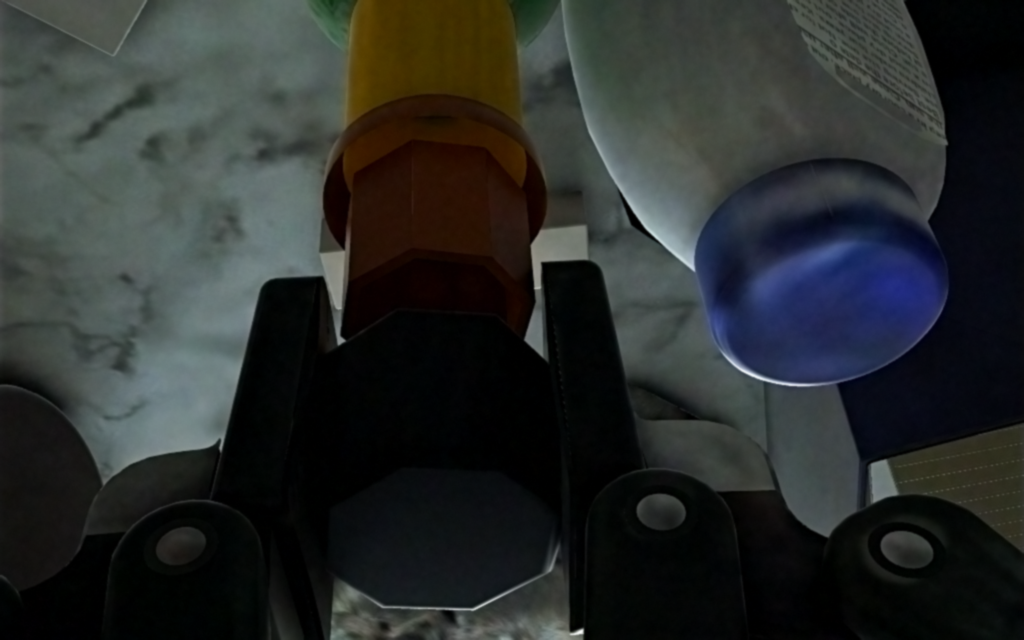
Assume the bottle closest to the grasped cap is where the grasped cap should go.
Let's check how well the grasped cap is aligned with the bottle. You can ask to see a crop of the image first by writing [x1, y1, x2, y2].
[140, 90, 680, 630]
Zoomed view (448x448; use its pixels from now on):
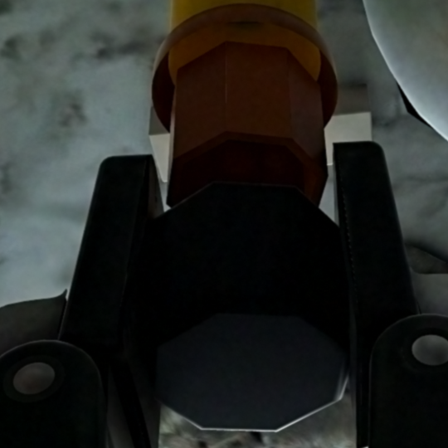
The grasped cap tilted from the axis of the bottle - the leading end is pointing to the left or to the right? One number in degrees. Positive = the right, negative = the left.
0
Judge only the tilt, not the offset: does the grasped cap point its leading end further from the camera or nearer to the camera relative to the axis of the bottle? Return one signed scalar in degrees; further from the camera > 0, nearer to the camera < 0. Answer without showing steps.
4
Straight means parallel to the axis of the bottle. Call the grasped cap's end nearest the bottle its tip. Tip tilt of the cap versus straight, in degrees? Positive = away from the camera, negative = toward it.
+4°
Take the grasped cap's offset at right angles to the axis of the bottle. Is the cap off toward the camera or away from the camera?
away from the camera
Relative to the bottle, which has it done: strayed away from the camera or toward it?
away
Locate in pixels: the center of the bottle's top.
(246, 189)
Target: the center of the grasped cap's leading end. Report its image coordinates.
(245, 246)
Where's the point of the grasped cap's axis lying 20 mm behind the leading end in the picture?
(248, 365)
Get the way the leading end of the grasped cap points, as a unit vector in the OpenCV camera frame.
[-0.06, -0.67, 0.74]
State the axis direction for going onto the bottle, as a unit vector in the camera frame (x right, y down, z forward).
[-0.05, -0.73, 0.68]
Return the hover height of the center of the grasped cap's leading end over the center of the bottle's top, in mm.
4.2 mm
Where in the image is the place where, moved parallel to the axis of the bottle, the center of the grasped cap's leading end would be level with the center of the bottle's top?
(244, 223)
